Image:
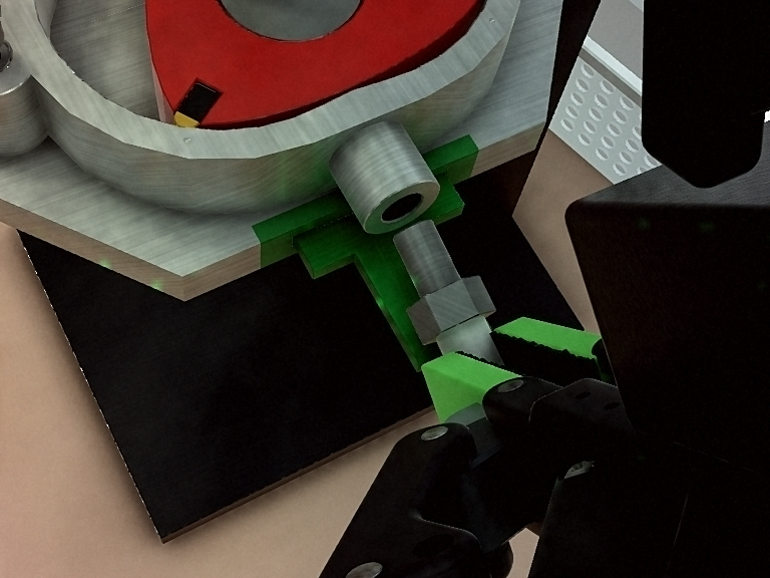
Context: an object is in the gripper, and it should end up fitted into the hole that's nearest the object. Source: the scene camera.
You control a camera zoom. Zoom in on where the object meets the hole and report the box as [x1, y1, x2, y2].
[310, 110, 560, 360]
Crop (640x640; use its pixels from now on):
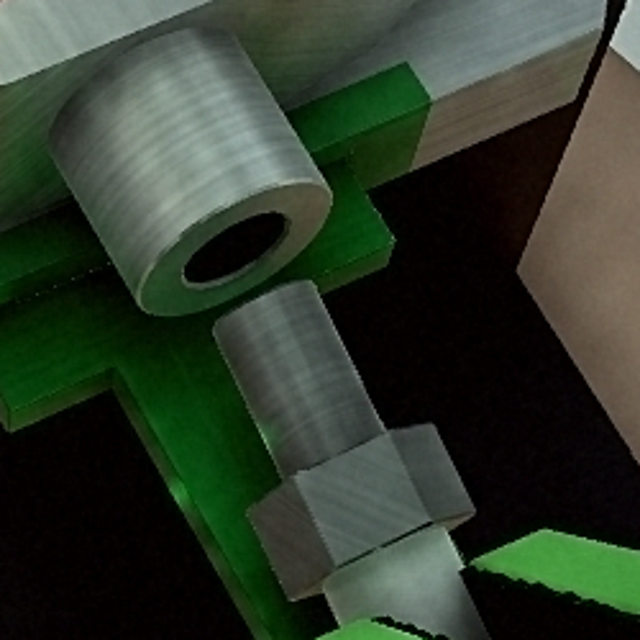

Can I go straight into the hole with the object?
Not yet. Tilt the object's back end 5° right and 9° closer to the camera, pivoting on its leading end. Shift the object 0.5 mm right. Then guide it straight in.

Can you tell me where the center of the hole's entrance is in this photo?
(235, 249)

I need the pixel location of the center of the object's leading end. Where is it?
(260, 303)

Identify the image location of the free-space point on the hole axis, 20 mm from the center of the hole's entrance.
(345, 435)

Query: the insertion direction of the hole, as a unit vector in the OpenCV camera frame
[-0.47, -0.83, 0.31]

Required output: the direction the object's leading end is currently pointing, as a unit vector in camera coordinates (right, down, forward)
[-0.42, -0.89, 0.15]

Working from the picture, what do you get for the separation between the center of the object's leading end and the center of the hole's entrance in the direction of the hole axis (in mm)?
5.6 mm

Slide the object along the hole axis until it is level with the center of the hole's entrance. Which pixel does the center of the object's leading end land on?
(230, 253)

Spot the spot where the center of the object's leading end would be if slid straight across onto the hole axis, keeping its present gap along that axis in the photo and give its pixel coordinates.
(265, 300)
